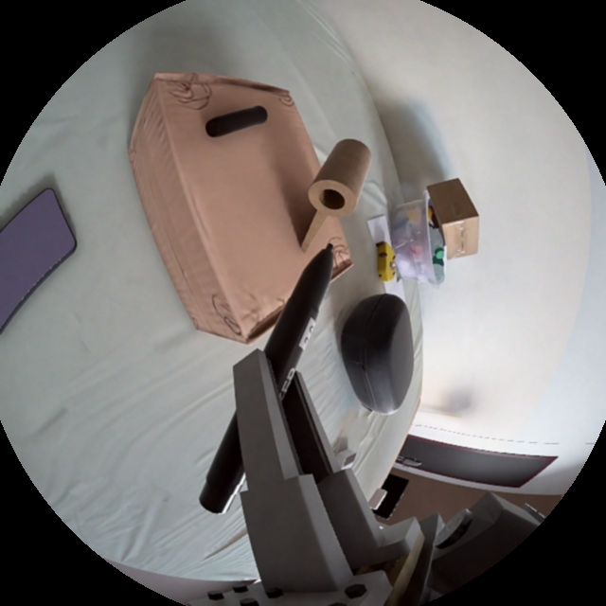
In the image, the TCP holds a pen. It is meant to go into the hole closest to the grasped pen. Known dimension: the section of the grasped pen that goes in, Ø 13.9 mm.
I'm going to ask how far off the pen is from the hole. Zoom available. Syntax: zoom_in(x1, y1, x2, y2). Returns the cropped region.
zoom_in(220, 140, 430, 350)
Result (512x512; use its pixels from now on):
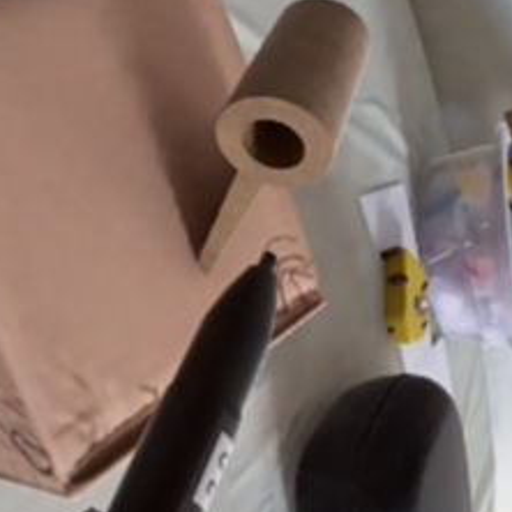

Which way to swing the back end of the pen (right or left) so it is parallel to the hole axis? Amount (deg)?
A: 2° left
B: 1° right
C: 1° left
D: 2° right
D

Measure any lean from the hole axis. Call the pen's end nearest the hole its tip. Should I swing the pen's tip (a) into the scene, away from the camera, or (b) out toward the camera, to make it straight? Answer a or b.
b

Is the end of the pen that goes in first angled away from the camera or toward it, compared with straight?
away

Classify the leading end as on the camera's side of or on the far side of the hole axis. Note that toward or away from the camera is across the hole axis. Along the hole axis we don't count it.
far side

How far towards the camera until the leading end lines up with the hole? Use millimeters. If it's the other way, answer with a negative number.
+7
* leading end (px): (272, 252)
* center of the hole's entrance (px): (272, 145)
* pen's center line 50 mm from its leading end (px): (176, 465)
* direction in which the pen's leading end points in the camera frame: [0.38, -0.85, 0.37]
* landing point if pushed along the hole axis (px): (300, 179)
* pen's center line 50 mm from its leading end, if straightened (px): (185, 472)
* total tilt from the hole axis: 3°
